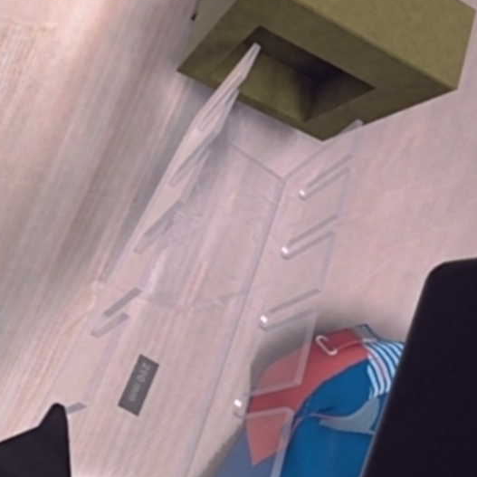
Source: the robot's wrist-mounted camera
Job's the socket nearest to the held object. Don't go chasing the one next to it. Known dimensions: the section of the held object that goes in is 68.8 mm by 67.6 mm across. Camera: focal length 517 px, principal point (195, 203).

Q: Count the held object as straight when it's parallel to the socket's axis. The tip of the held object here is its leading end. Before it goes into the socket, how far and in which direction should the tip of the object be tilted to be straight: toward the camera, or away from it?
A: 24° toward the camera

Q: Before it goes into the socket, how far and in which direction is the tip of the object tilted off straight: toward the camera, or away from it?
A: 24° away from the camera

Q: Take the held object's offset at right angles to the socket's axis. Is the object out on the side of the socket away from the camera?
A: Yes

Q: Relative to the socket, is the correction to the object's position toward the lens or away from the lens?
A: Toward the lens

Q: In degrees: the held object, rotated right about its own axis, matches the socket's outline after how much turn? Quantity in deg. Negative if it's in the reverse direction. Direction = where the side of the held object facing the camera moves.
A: 0

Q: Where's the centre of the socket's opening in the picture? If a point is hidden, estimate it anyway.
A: (284, 81)

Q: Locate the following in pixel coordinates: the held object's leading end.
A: (271, 120)

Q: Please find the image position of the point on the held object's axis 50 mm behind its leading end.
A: (245, 186)

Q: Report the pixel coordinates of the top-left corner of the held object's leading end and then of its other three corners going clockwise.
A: (255, 42), (363, 121), (283, 182), (192, 120)

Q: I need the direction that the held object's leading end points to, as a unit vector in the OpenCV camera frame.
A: [0.34, -0.74, 0.58]

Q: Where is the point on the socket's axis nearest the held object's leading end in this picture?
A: (272, 119)
